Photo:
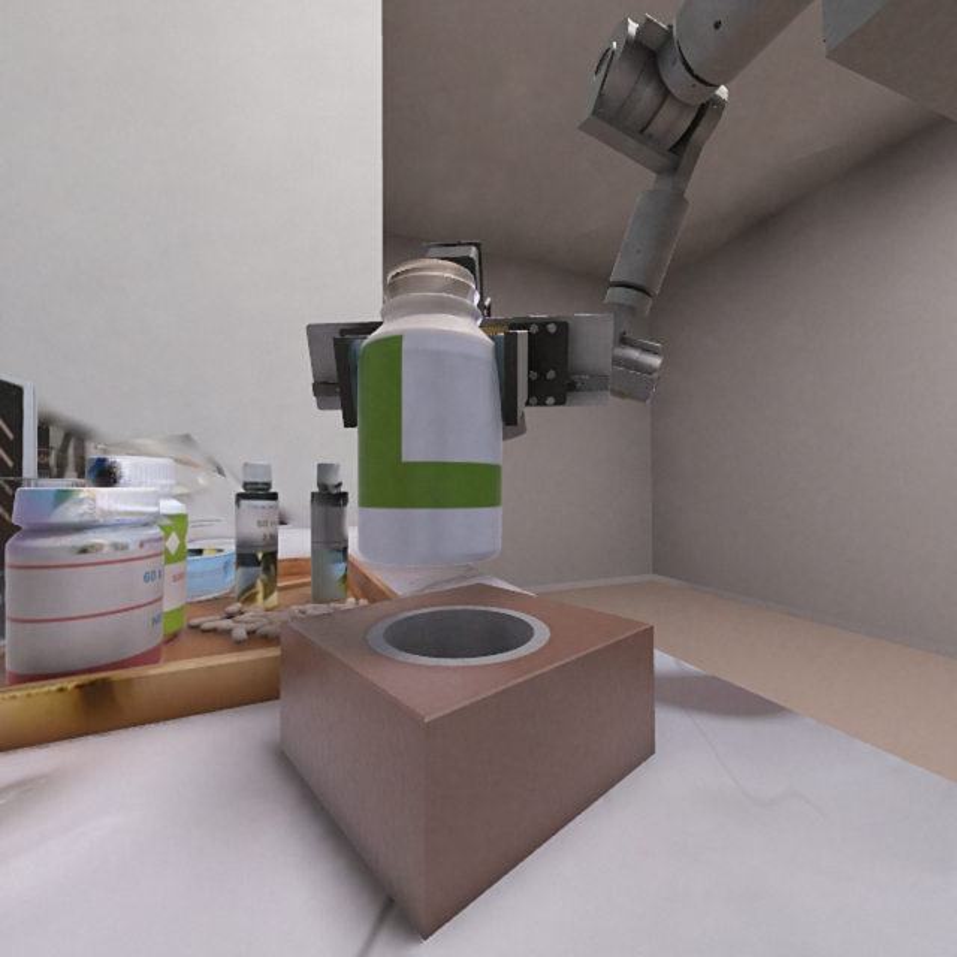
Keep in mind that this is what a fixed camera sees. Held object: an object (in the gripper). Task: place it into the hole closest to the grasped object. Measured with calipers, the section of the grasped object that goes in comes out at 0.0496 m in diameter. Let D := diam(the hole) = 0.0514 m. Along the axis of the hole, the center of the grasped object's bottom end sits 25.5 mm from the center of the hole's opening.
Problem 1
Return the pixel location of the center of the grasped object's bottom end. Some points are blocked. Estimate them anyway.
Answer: (430, 555)

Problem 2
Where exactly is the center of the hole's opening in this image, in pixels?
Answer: (459, 629)

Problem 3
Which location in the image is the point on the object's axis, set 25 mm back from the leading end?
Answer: (431, 483)

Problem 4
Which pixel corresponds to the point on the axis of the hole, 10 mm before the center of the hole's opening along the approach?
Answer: (459, 600)

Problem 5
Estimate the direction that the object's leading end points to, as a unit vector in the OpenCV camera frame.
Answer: [0.00, 1.00, -0.03]

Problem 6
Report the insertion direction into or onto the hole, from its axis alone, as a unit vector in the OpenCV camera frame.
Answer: [0.01, 1.00, -0.02]

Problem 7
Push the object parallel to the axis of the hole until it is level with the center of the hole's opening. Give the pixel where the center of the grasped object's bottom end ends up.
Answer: (431, 629)

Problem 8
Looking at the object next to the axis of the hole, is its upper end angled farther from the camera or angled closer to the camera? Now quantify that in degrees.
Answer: 0°

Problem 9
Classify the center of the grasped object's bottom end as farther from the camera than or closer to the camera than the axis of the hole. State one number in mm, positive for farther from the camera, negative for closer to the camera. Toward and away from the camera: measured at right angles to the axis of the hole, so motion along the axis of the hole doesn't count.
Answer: 1.7
